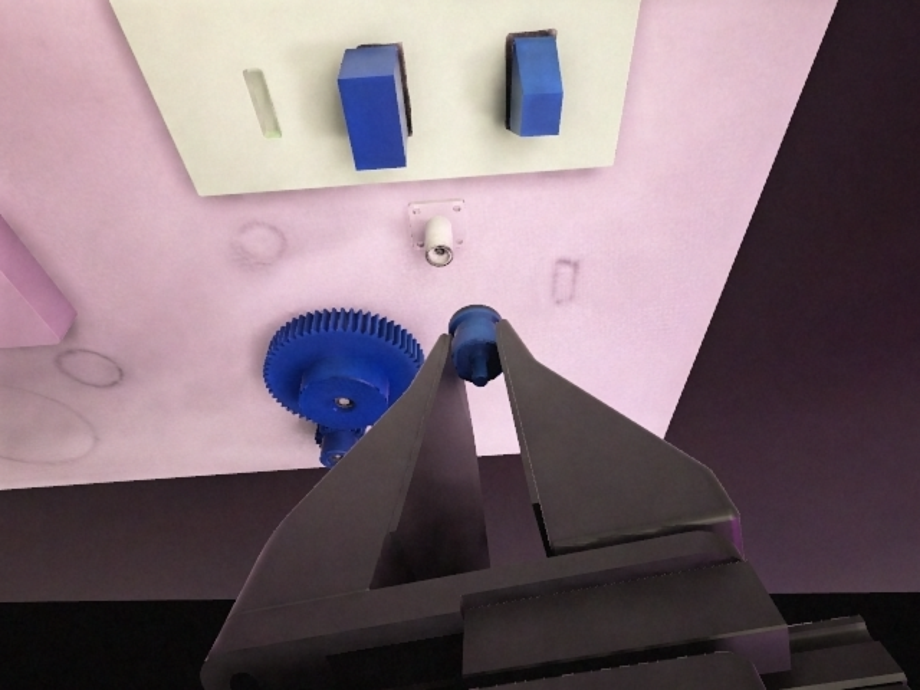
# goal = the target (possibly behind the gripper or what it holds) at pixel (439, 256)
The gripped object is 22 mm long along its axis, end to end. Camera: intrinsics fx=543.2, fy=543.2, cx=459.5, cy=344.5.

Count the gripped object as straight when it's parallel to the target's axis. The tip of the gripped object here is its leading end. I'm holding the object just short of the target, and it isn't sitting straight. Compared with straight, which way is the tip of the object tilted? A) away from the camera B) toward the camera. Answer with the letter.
A
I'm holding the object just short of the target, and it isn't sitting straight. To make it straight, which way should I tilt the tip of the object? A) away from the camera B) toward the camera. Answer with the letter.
B
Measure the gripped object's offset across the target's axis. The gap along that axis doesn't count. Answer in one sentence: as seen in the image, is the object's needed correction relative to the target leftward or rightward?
Its needed correction is leftward.
